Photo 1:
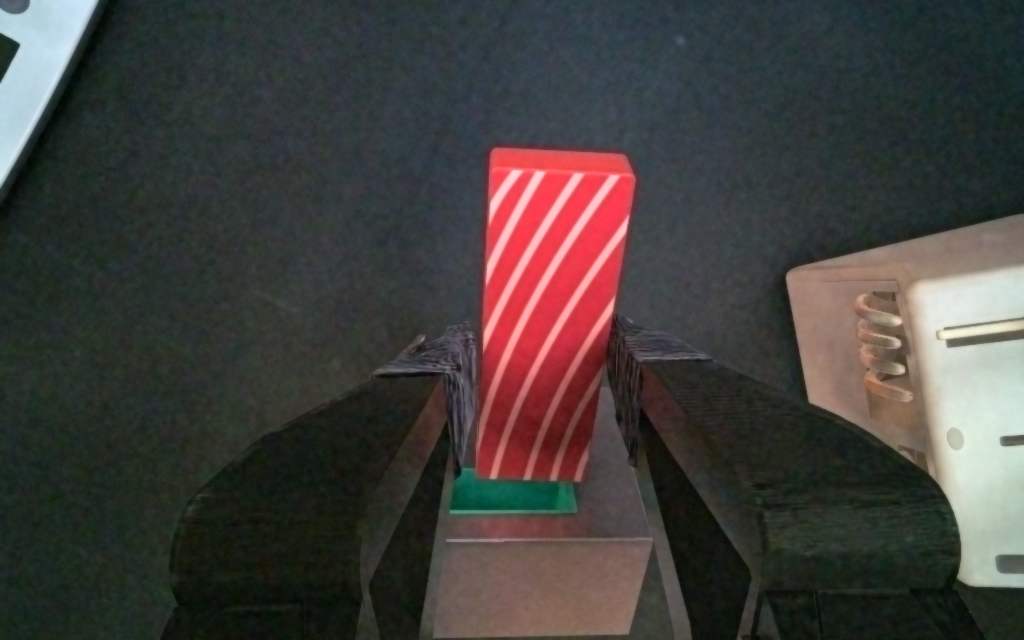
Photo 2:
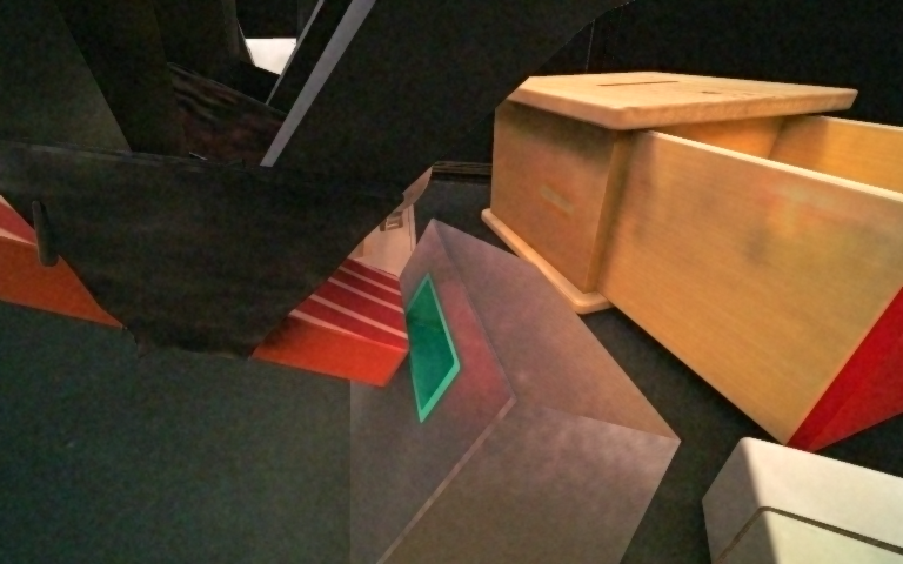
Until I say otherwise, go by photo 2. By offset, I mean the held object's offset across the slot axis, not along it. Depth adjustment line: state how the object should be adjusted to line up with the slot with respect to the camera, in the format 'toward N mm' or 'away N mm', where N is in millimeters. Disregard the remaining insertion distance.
toward 6 mm

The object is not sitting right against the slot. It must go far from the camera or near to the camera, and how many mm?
Near to the camera, by 6 mm.

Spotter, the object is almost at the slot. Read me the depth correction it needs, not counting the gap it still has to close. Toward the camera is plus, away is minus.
+6 mm

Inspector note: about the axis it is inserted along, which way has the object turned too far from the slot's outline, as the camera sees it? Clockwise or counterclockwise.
clockwise
